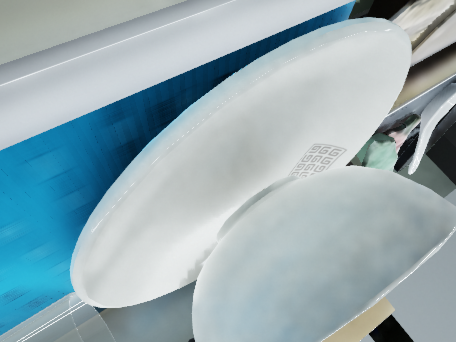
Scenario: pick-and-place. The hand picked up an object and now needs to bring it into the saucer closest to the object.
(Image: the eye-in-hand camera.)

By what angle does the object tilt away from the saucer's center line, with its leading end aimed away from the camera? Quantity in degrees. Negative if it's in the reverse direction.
-1

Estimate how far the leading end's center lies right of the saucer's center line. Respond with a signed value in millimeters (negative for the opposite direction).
-1

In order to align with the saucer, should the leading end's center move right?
yes

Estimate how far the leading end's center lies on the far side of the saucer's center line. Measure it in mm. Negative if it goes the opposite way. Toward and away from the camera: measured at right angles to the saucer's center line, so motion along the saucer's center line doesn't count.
-1

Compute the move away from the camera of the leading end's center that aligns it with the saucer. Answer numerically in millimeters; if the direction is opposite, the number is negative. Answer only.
1

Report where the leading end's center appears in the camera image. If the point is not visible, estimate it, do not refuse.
[257, 210]

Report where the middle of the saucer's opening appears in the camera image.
[255, 204]

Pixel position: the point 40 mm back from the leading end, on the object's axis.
[314, 283]

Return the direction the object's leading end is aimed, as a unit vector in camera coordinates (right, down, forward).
[-0.59, -0.79, 0.19]

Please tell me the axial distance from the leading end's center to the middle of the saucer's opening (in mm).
3 mm

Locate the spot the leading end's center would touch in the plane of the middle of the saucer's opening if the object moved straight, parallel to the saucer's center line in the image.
[253, 204]

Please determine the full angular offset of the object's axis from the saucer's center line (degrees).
1 deg

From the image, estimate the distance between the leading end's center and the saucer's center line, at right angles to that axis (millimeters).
2 mm
